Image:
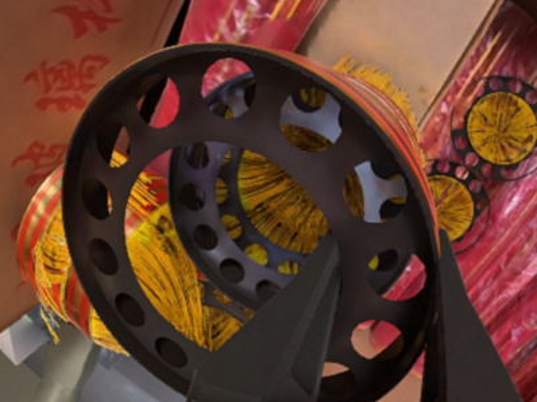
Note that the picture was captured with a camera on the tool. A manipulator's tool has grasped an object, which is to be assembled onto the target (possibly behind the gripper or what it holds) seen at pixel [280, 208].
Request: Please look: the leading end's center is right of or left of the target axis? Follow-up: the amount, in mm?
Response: Right, 5.1 mm
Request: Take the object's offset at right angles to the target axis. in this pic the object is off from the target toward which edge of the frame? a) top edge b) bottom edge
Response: a
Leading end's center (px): (243, 243)
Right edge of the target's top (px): (422, 221)
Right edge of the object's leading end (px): (436, 263)
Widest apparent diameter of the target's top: 268 px
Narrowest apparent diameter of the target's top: 242 px
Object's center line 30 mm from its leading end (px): (210, 275)
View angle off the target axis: 28°
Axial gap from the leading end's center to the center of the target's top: 62.2 mm
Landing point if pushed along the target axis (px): (288, 200)
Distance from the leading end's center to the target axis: 7.5 mm
